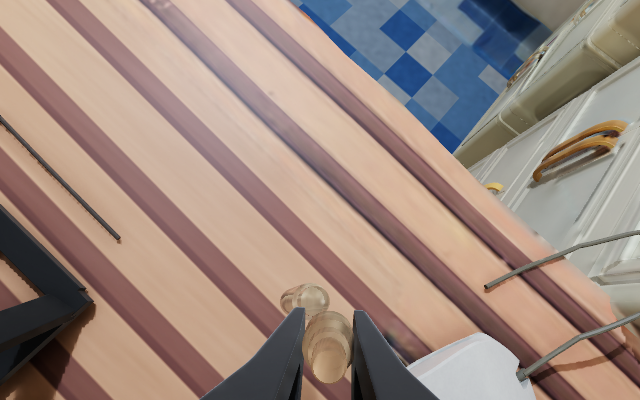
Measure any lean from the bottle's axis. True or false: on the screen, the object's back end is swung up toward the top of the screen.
False
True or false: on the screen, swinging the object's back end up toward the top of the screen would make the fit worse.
False
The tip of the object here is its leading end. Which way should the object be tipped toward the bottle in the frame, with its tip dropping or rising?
dropping
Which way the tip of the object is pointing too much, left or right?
It points too much to the right.
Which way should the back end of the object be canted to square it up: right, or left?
It should be canted right.
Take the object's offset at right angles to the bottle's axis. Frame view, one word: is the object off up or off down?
down
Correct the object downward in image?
No
